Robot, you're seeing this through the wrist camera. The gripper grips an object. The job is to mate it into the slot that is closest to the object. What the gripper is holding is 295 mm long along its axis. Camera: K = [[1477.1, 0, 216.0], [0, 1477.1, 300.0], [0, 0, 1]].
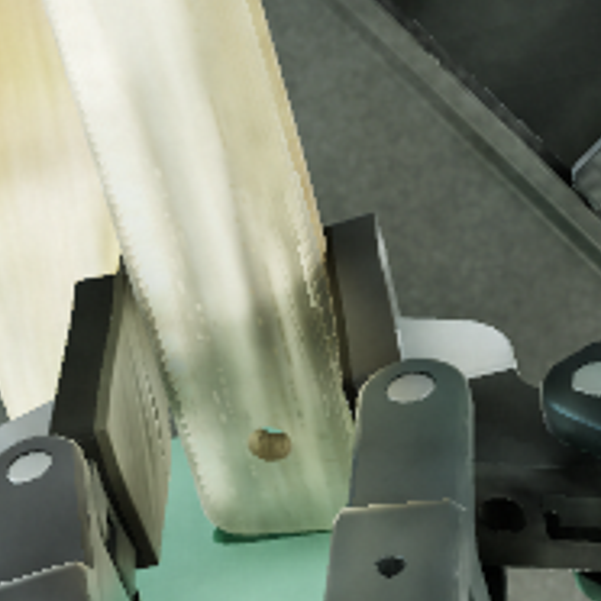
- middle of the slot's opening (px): (299, 521)
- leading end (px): (296, 518)
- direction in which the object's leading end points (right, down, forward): [0.24, 0.76, 0.61]
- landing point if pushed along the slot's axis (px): (300, 527)
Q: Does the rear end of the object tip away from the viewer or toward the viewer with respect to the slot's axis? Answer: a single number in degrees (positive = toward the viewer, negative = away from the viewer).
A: 14
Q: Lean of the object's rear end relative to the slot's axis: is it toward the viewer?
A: yes
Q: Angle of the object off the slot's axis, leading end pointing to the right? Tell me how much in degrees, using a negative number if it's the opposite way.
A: -1
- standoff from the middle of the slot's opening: 1.8 mm
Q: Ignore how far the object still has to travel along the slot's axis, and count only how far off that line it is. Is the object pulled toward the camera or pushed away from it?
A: pulled
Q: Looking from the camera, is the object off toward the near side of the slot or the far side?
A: Near side
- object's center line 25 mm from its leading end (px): (259, 397)
